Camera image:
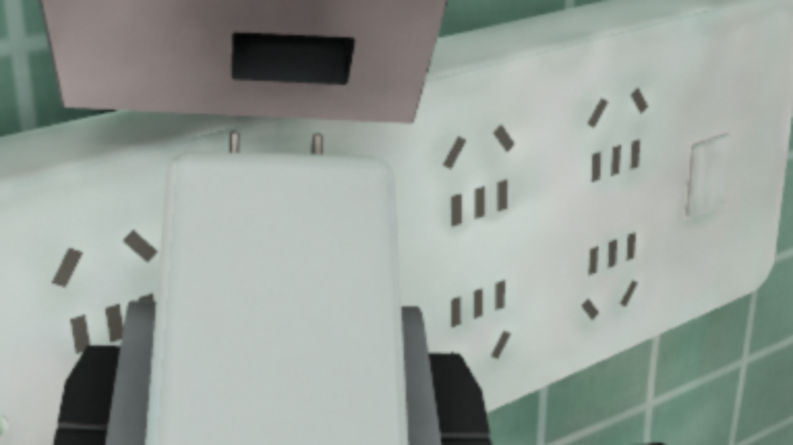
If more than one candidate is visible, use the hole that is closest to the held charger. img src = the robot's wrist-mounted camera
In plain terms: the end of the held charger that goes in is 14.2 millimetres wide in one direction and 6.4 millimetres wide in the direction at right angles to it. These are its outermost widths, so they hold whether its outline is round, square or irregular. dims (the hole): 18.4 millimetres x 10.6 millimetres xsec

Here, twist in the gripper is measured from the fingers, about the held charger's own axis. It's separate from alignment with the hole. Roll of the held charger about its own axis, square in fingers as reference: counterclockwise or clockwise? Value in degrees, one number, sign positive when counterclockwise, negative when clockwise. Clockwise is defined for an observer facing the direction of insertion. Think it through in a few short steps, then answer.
Across its leading end, its midline runs from [230, 138] to [321, 140]
Square in the fingers, that would run from [230, 138] to [321, 140]
So it's rolled about 0°
Final answer: 0
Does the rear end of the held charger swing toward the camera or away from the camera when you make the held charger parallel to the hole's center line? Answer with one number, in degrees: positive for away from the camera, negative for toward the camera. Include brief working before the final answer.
If it were straight, the held charger would be seen about 52° from end-on
It's seen about 67° from end-on
Its rear end leans 67 - 52 = 15° away from the camera, so its leading end points toward the camera
Final answer: -15
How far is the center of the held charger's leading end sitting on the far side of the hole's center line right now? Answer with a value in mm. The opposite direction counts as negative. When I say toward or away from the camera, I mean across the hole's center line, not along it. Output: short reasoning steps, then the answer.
Leading end at [275, 139], hole at [291, 59]
Gap along the axis ≈ 7.5 mm
Pushed straight in, it lands at [276, 102]
Its miss has a component of 43.5 px away from the camera
Scale that way ≈ 4.23 px/mm
Offset = 43.5 / 4.23 = 10.3 mm
Final answer: +10.3
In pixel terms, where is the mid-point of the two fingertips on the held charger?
[272, 379]
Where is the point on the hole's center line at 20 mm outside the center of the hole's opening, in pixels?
[291, 165]
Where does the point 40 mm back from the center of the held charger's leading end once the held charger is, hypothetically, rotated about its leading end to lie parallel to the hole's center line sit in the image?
[270, 393]
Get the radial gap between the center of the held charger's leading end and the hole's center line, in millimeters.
10.5 mm
